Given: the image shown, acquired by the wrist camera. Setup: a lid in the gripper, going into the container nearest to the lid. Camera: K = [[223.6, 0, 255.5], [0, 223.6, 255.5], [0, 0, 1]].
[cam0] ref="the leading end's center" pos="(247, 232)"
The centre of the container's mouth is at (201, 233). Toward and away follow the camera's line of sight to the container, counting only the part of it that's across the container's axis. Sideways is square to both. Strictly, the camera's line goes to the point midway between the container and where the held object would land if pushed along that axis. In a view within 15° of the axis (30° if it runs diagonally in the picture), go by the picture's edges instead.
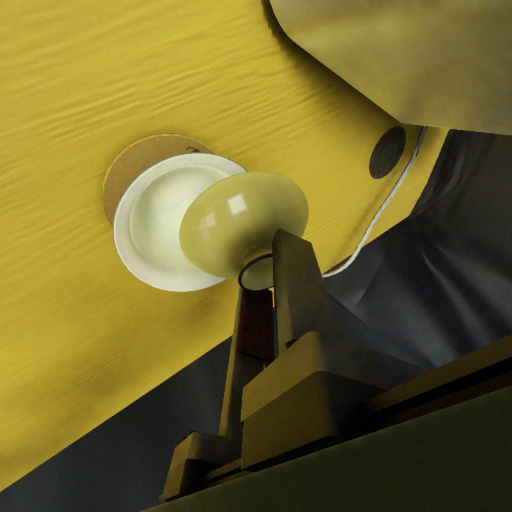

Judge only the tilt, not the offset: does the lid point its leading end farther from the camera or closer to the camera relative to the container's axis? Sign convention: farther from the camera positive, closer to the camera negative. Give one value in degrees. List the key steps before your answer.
If it were straight, the lid would be seen about 41° from end-on
It's seen about 45° from end-on
Its rear end leans 45 - 41 = 4° farther from the camera, so its leading end points closer to the camera
So: -4

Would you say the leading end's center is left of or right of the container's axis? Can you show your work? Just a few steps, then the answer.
Leading end at (247, 232), container at (201, 233)
Gap along the axis ≈ 18.5 mm
Pushed straight in, it lands at (234, 219)
Its miss has a component of 33.9 px right
Scale that way ≈ 1.63 px/mm
Offset = 33.9 / 1.63 = 20.8 mm
So: right
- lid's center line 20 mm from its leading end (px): (258, 258)
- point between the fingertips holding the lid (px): (272, 268)
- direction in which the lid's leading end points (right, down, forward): [-0.31, -0.72, 0.62]
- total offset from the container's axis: 22.0 mm
